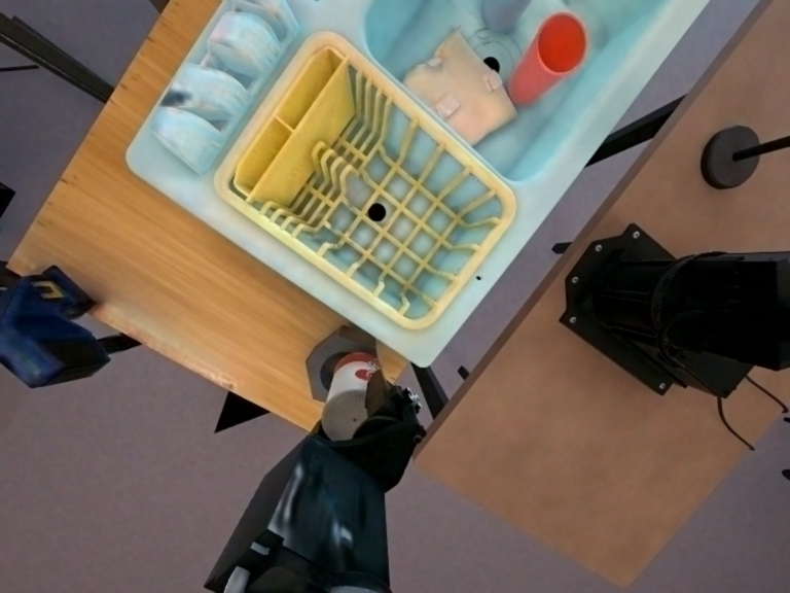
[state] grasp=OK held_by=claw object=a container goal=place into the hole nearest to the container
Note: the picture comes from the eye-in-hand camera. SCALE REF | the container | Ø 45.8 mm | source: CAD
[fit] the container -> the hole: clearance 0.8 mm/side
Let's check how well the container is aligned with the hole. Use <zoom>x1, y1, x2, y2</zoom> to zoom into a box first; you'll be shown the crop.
<zoom>290, 290, 430, 430</zoom>
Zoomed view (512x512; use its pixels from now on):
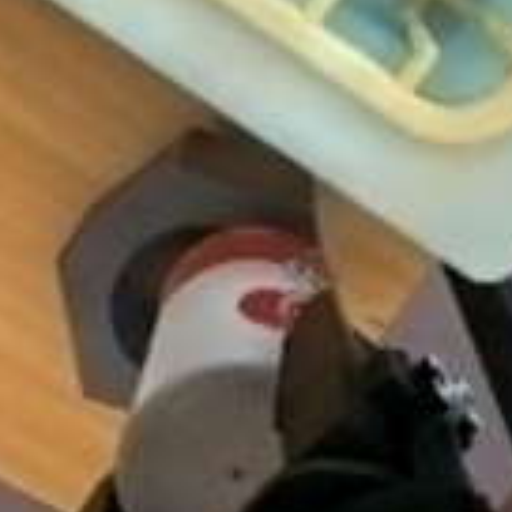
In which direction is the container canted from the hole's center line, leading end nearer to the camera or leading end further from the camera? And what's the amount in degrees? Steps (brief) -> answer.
Leading end at x=252, y=309
50 mm back along its center line: x=239, y=443
If it were straight, that would be at x=240, y=426
The difference has a component of 17.2 px further from the camera
At about 4.67 px/mm, that's 17.2 / 4.67 = 3.7 mm
Its rear end leans asin(3.7 / 50) = 4° that way, so its leading end points nearer to the camera
=> 4° nearer
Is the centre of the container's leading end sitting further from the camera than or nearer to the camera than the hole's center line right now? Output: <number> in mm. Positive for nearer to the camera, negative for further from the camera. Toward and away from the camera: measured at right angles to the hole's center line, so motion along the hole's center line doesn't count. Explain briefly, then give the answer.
Leading end at x=252, y=309, hole at x=199, y=308
Gap along the axis ≈ 16.0 mm
Pushed straight in, it lands at x=255, y=282
Its miss has a component of 33.2 px nearer to the camera
Scale that way ≈ 3.48 px/mm
Offset = 33.2 / 3.48 = 9.5 mm
=> +9.5
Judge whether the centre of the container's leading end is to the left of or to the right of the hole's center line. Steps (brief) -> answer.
Leading end at x=252, y=309, hole at x=199, y=308
Gap along the axis ≈ 16.0 mm
Pushed straight in, it lands at x=255, y=282
Its miss has a component of 50.9 px to the right
Scale that way ≈ 3.7 px/mm
Offset = 50.9 / 3.7 = 13.8 mm
=> Right
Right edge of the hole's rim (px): x=285, y=319
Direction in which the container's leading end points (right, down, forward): [-0.10, -0.22, 0.97]
